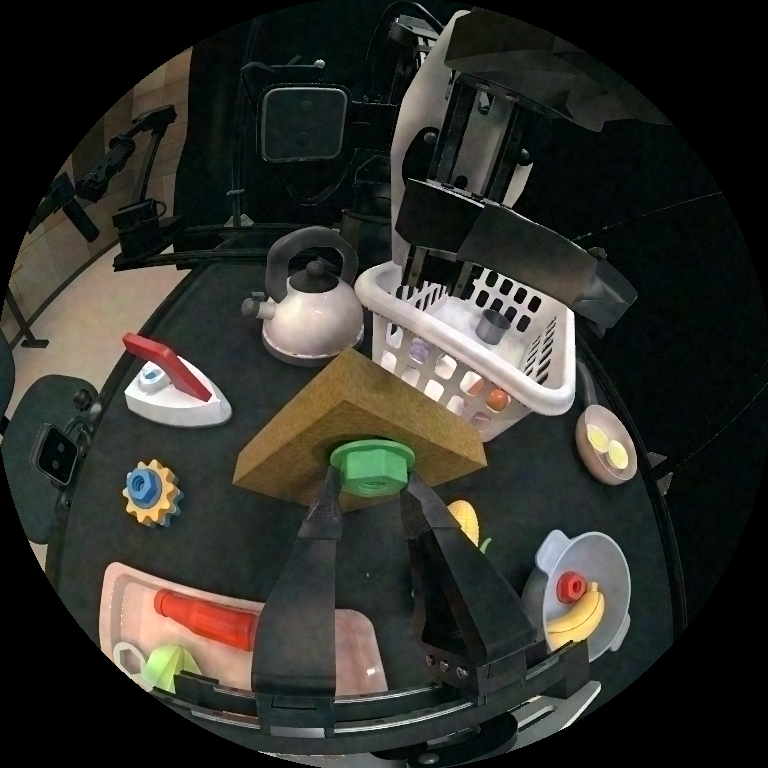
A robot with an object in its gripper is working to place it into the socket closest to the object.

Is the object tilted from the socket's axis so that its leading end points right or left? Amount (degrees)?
Left, 1°
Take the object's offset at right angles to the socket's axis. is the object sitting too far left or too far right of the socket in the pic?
too far right
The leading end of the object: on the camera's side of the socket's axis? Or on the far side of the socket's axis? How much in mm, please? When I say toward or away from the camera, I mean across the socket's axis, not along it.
Far side, 0.6 mm
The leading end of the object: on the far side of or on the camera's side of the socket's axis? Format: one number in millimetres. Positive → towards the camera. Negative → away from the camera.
-0.6
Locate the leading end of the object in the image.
(372, 459)
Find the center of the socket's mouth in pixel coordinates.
(359, 456)
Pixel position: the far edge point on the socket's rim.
(360, 473)
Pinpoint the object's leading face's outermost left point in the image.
(330, 459)
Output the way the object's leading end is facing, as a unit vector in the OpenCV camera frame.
[-0.05, -0.75, 0.66]
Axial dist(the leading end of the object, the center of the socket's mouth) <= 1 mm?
Yes
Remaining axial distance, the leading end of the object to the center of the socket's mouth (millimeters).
0.8 mm
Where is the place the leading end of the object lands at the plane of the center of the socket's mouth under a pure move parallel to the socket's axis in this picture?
(372, 457)
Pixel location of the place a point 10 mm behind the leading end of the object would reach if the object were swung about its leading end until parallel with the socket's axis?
(372, 481)
